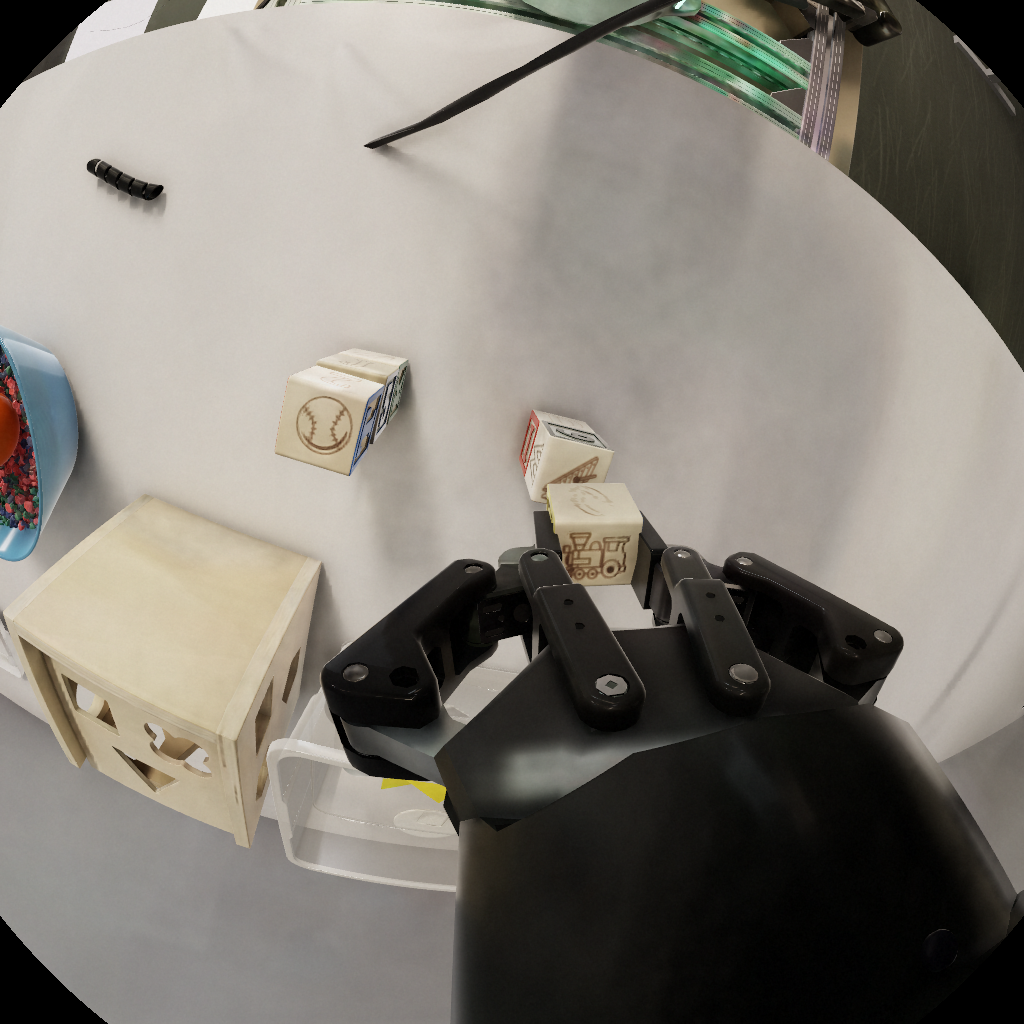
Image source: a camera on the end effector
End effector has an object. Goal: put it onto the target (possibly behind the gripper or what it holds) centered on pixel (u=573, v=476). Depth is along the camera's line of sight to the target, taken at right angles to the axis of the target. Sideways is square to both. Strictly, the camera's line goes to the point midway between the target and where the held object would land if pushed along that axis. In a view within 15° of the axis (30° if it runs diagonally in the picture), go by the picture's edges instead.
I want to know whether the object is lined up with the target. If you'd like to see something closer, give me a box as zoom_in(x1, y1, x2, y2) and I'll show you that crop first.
zoom_in(480, 430, 670, 620)
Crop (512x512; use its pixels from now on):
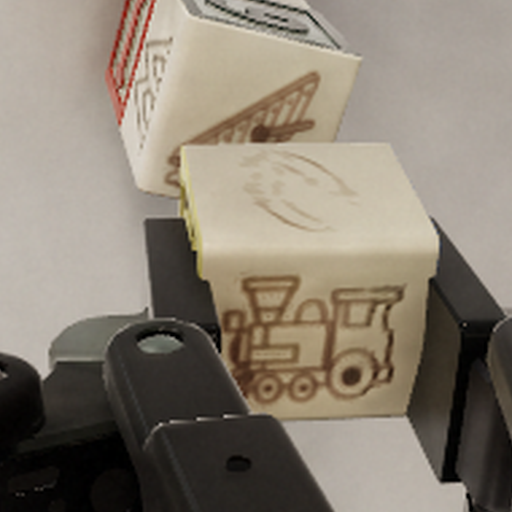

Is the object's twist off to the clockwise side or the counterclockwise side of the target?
counterclockwise

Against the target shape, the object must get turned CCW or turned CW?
CW

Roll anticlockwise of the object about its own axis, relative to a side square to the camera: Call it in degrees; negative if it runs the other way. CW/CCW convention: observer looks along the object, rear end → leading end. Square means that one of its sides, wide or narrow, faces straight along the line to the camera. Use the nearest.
-19

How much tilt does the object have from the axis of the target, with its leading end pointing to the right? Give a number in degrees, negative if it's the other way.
5

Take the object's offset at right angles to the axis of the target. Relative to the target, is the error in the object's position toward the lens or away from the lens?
Away from the lens

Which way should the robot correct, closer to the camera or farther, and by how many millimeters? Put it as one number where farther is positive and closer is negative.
-6.6 mm

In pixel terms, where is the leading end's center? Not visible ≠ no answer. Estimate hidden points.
(279, 226)

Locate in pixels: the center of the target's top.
(251, 125)

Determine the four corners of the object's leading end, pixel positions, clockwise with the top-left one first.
(180, 140), (388, 138), (368, 304), (175, 309)

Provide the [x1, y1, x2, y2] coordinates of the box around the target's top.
[137, 14, 366, 228]

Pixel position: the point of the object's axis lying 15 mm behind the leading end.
(296, 280)

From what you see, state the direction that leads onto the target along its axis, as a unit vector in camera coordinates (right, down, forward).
[-0.08, -0.42, 0.90]

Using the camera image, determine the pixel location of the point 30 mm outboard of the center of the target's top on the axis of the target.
(295, 202)

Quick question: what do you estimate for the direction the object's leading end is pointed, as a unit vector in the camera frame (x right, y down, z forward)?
[-0.02, -0.49, 0.87]

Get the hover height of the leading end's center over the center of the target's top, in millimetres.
21.7

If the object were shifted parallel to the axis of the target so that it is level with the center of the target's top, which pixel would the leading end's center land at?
(249, 169)

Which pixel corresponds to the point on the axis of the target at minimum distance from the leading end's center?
(282, 179)

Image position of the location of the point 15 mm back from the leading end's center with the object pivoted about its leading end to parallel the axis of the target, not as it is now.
(304, 273)
